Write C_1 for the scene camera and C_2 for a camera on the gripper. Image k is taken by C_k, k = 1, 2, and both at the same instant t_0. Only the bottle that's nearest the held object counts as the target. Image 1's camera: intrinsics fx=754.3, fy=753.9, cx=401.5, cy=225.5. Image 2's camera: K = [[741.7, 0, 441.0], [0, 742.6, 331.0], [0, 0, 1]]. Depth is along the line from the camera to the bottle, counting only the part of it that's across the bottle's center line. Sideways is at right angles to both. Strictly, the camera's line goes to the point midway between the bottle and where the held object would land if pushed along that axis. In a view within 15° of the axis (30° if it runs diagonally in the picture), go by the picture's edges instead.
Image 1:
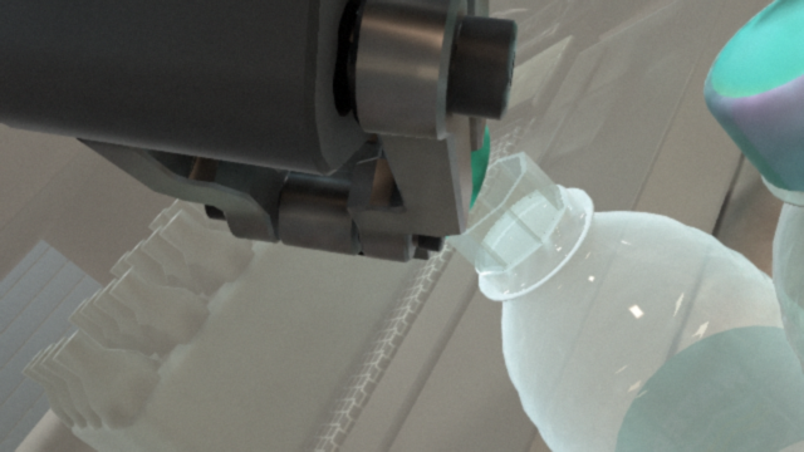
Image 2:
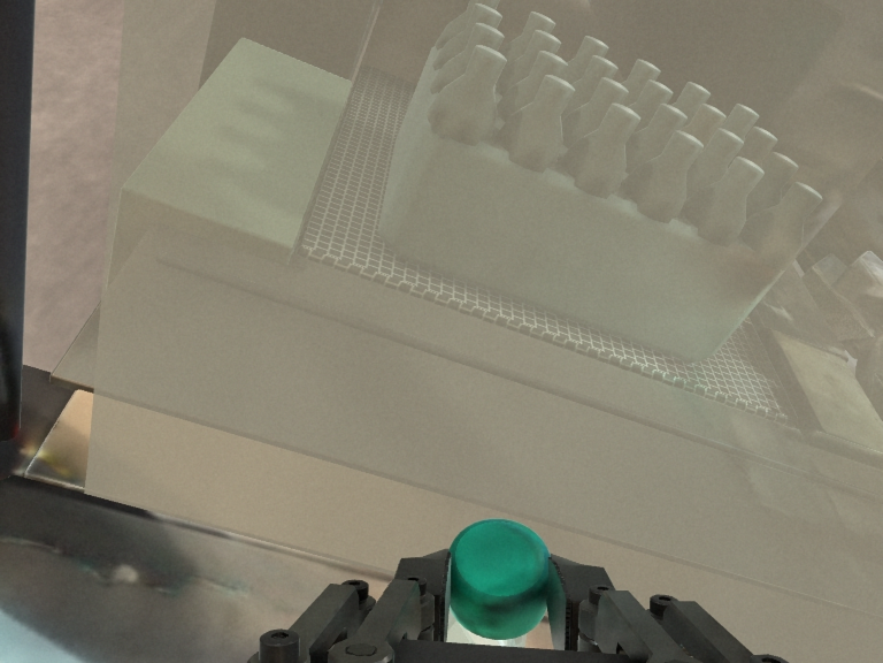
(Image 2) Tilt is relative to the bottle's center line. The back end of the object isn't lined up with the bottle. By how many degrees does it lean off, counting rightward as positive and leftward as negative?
-19°
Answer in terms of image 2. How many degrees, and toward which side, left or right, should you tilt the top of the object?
19 degrees, right
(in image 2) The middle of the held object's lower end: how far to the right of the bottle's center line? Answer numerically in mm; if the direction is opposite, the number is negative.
-3.3
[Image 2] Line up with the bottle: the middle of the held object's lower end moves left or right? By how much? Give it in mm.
3.3 mm right
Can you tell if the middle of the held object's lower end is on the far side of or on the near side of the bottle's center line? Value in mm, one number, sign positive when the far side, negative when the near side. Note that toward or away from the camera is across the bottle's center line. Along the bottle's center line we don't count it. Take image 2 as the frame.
+1.4
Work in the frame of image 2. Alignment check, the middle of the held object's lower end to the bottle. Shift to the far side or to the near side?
near side
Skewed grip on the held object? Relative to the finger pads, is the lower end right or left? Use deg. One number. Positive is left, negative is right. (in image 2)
0
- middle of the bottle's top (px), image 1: (483, 194)
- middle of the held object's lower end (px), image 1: (447, 179)
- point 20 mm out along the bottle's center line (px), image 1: (420, 130)
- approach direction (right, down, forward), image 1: [0.70, 0.65, 0.29]
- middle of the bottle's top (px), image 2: (492, 617)
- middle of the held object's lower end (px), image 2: (497, 593)
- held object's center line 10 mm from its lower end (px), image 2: (498, 573)
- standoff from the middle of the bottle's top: 7.8 mm
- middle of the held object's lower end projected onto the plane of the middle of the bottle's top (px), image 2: (486, 606)
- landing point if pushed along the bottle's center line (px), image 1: (471, 203)
